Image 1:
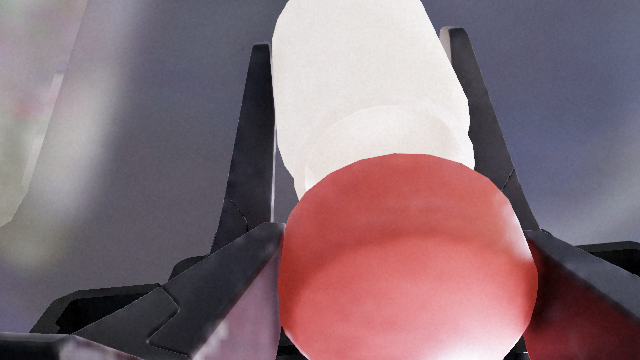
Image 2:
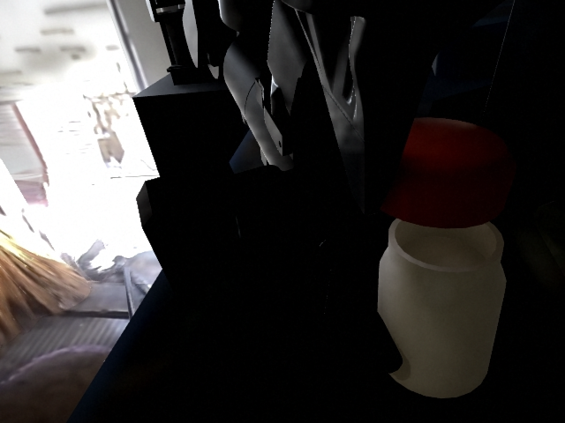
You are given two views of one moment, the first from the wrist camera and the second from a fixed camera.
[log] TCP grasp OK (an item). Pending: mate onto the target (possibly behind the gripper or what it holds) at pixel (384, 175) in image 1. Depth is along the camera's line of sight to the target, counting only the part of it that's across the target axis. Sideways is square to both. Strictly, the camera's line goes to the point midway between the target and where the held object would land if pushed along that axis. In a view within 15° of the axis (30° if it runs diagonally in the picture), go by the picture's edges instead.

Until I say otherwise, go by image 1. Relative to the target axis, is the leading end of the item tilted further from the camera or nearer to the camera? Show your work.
Leading end at (399, 254)
10 mm back along its center line: (404, 294)
If it were straight, that would be at (409, 296)
The difference has a component of 2.6 px nearer to the camera
At about 4.21 px/mm, that's 2.6 / 4.21 = 0.6 mm
Its back end leans asin(0.6 / 10) = 3° that way, so its leading end points further from the camera
So: further
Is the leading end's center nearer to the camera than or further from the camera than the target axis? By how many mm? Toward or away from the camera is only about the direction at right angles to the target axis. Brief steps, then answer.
Image 1: leading end at (399, 254), target at (384, 175)
Image 2: leading end at (429, 188), target at (443, 235)
Let g be the gap along the axis, d the offset away from image 1's camera, and s the offset to the right in image 1
s ≈ -0.8 mm
In image 1 it looks 14.1 mm out along the axis: 0.6 g + 0.8 d = 14.1
In image 2 it looks -5.5 mm across the axis (right is positive): -0.81 d - 0.59 s = -5.5
Solving: g = 13.7 mm, d = 7.4 mm
So: further, 7.4 mm
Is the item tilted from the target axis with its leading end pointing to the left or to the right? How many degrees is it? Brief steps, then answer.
Leading end at (399, 254)
10 mm back along its center line: (404, 294)
If it were straight, that would be at (409, 296)
The difference has a component of 5.1 px to the left
At about 6.15 px/mm, that's 5.1 / 6.15 = 0.8 mm
Its back end leans asin(0.8 / 10) = 5° that way, so its leading end points to the right
So: right, 5 degrees
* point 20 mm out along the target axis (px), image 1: (402, 247)
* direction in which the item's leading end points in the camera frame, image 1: [0.03, -0.56, 0.83]
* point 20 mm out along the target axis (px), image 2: (449, 180)
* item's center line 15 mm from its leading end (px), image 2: (439, 144)
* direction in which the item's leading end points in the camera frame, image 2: [0.03, 0.83, 0.56]
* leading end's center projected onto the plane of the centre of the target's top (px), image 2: (426, 224)
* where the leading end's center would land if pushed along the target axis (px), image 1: (387, 206)
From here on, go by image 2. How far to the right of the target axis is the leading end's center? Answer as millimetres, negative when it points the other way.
-5.4
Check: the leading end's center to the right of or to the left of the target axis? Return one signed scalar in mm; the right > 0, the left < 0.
-5.4
